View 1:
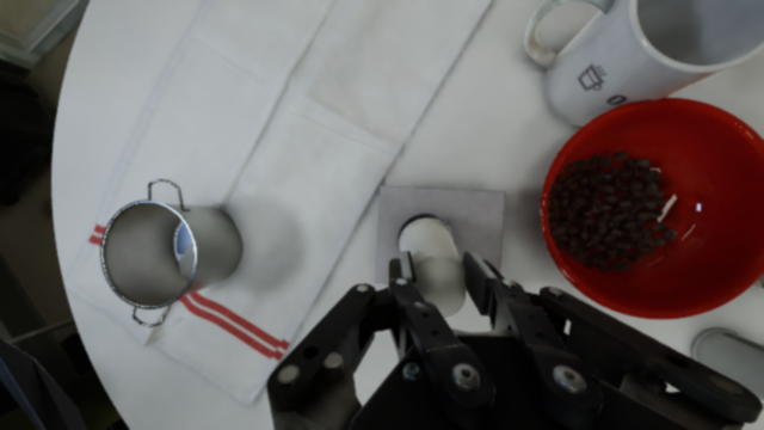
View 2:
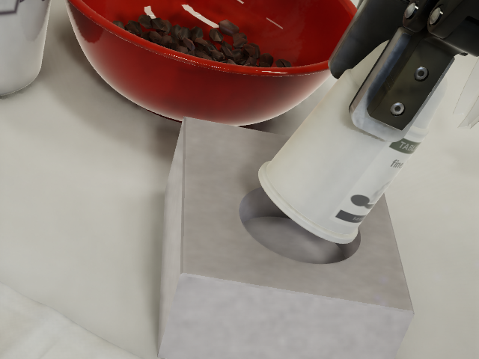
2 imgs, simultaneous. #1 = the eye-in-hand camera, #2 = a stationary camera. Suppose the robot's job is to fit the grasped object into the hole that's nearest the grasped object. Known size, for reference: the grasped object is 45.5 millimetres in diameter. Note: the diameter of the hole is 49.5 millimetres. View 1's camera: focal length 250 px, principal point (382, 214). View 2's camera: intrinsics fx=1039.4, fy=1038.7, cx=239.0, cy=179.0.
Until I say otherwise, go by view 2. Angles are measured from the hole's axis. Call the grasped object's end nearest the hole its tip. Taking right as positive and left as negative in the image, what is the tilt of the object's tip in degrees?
-17°

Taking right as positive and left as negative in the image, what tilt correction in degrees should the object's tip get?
17°

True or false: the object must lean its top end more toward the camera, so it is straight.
True
